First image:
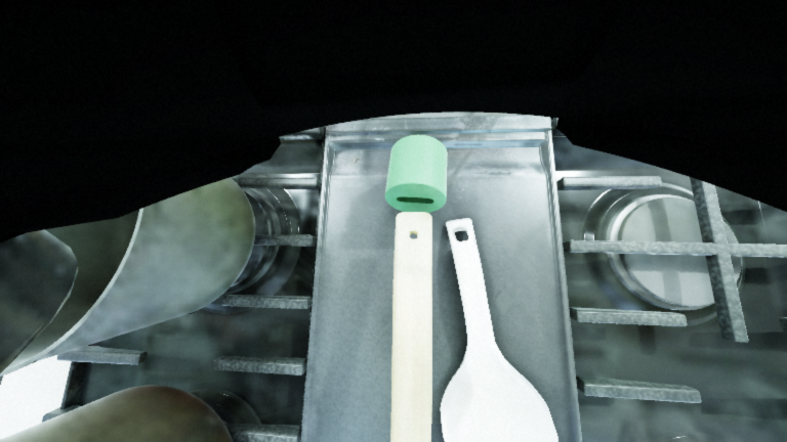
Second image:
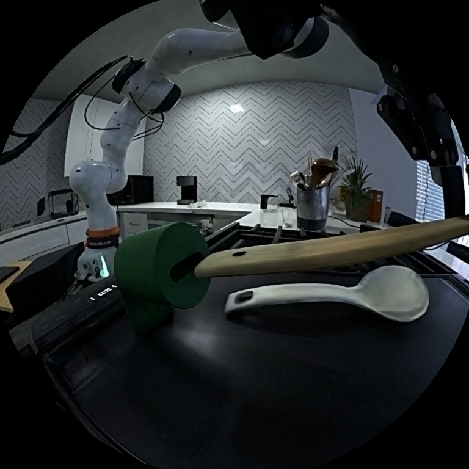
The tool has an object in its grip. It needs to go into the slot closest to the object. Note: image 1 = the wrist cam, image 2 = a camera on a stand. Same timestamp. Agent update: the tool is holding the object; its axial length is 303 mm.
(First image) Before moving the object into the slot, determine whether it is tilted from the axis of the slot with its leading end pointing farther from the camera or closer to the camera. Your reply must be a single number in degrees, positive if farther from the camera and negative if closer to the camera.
-1

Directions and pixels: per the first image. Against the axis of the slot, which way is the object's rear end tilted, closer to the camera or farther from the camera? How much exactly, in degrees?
1 degree farther

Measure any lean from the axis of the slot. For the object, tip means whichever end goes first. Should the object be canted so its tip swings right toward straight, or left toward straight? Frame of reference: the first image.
Right

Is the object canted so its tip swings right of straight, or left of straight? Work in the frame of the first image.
Left

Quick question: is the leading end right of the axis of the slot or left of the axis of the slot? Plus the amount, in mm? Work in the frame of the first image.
0.0 mm
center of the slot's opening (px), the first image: x=415, y=200
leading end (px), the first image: x=413, y=213
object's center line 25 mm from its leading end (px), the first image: x=413, y=245
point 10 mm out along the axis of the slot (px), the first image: x=414, y=211
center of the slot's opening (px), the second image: x=188, y=265
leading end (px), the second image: x=205, y=263
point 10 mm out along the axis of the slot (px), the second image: x=203, y=264
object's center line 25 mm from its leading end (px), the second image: x=256, y=259
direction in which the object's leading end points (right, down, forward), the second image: [-0.93, 0.15, 0.35]
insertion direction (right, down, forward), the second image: [-0.90, 0.14, 0.41]
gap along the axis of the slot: 11.4 mm
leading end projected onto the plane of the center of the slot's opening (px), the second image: x=188, y=264
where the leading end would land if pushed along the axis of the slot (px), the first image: x=415, y=200

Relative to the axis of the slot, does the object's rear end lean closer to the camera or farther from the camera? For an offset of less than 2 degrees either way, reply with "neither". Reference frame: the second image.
farther

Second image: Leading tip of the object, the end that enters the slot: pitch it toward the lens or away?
Away
